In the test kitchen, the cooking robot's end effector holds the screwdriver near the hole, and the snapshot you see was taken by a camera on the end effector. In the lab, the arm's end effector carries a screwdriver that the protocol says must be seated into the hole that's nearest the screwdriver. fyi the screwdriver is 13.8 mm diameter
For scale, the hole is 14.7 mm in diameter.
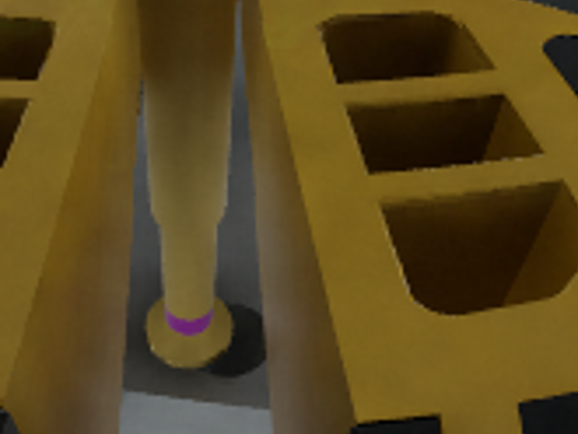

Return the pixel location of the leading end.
(189, 333)
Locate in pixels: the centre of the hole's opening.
(227, 339)
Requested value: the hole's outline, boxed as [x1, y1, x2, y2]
[182, 302, 272, 377]
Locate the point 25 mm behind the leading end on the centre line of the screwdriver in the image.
(188, 276)
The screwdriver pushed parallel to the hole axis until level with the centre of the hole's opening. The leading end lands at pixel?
(189, 341)
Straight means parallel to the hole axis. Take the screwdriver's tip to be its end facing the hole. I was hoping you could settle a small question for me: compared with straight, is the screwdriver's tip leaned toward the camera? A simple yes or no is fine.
No
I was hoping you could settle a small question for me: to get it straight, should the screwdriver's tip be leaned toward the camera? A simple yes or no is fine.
Yes
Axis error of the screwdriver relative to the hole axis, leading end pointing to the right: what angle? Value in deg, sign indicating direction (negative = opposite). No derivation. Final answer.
-0.2
